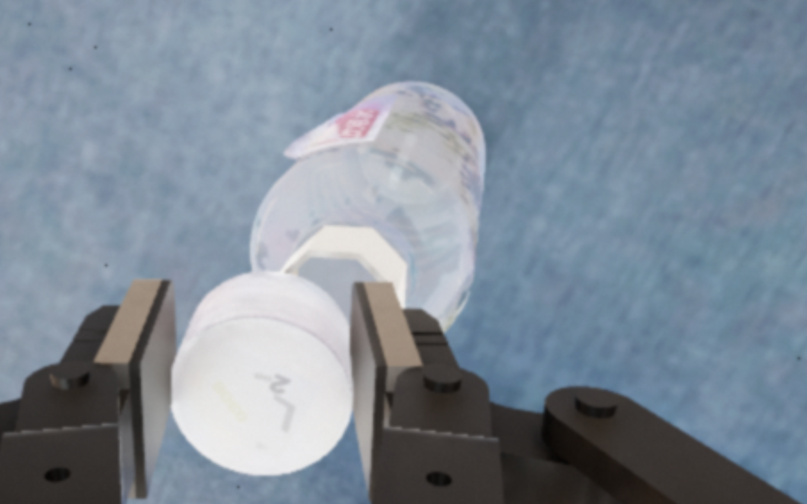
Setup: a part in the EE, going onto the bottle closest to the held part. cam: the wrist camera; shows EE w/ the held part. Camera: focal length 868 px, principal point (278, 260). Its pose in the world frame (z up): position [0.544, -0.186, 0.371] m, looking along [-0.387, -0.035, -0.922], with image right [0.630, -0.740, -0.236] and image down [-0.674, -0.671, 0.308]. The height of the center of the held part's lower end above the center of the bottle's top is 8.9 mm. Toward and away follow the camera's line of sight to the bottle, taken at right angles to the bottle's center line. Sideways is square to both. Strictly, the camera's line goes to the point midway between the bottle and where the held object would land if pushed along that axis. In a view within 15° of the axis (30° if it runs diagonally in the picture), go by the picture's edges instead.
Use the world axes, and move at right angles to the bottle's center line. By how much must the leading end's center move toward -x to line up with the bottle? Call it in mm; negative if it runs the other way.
-11
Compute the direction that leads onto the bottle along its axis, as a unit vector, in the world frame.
[0.00, 0.00, -1.00]
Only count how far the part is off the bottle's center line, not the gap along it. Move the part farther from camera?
No
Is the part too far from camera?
Yes
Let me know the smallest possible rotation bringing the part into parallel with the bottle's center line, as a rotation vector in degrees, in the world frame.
[-9, -3, 0]
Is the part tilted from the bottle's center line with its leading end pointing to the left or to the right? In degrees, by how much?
10° left
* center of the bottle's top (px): (332, 311)
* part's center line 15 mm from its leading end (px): (262, 382)
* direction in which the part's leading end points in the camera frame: [0.08, -0.37, 0.92]
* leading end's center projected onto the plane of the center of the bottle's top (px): (280, 328)
